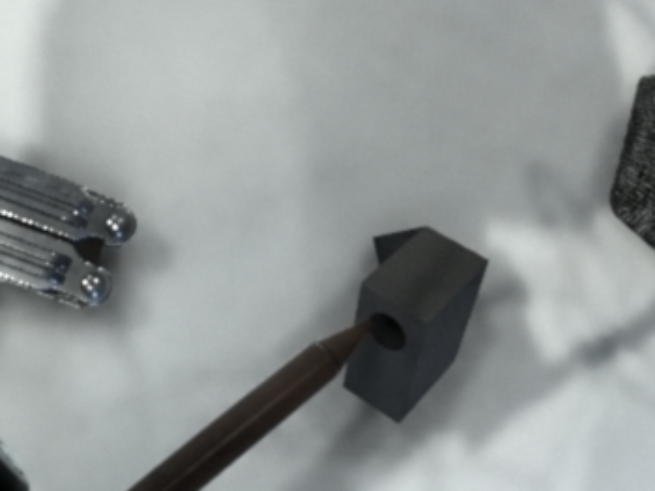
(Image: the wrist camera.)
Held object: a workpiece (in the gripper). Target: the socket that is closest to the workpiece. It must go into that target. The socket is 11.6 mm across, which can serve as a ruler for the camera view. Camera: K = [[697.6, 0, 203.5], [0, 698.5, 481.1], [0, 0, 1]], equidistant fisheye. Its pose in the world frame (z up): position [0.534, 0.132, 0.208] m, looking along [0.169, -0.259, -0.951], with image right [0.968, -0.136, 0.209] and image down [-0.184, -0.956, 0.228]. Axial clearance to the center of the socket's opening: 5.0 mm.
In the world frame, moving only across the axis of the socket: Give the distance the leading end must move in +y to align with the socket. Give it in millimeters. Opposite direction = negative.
-5
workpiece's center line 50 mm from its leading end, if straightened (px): (237,446)
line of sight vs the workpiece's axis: 59°
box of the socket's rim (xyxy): [368, 312, 405, 350]
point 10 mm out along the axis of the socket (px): (365,353)
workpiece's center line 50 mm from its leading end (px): (219,444)
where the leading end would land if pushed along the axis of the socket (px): (380,312)
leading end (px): (369,322)
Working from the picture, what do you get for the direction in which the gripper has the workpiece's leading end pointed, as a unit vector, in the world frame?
[0.88, 0.44, -0.19]
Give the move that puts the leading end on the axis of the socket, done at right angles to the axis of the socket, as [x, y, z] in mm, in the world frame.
[2.0, -5.3, -1.6]
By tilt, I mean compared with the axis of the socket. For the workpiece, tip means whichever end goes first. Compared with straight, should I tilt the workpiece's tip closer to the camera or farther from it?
Farther from the camera.
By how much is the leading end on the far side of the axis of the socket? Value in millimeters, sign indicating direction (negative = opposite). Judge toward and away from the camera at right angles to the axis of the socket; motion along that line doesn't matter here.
-4
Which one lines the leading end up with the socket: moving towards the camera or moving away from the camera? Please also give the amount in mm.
away, 4 mm
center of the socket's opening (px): (386,331)
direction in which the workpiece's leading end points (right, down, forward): [0.75, -0.62, 0.21]
